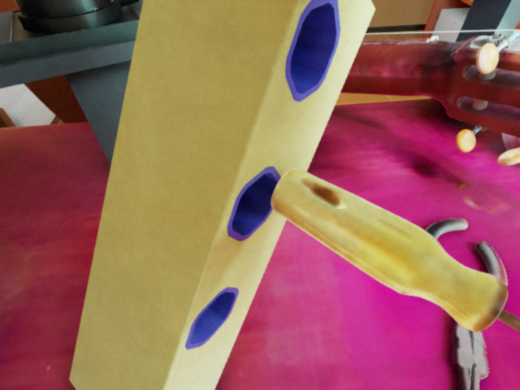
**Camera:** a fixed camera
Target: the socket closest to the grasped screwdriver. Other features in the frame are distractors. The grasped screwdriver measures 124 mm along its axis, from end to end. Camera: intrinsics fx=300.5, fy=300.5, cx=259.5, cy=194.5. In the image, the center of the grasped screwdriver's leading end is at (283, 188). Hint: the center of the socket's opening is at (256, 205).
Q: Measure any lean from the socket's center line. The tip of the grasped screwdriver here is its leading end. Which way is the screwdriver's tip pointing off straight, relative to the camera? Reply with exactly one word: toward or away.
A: toward
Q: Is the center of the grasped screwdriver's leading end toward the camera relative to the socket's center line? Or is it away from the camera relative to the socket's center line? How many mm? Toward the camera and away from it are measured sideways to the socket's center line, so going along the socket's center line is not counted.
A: Away, 2.1 mm
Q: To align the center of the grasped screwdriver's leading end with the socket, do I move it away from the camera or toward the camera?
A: Toward
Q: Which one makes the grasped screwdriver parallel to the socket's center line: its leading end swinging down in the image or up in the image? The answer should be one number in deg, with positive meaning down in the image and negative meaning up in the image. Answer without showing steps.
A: 1
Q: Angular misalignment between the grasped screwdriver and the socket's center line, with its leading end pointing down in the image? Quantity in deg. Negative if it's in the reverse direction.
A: -1
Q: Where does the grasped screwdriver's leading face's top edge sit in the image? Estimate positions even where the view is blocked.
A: (296, 167)
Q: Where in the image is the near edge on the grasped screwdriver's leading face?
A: (276, 182)
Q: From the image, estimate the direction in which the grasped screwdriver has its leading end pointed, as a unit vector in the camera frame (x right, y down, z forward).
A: [-0.78, -0.48, 0.40]
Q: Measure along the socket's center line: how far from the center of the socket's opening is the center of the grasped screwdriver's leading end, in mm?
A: 5.0 mm
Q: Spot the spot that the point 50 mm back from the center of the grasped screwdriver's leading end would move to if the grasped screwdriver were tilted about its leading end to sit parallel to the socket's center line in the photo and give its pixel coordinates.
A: (429, 267)
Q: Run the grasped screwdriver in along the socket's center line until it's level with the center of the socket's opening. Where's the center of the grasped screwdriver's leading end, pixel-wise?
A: (272, 182)
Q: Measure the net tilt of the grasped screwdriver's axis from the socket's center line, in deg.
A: 2°
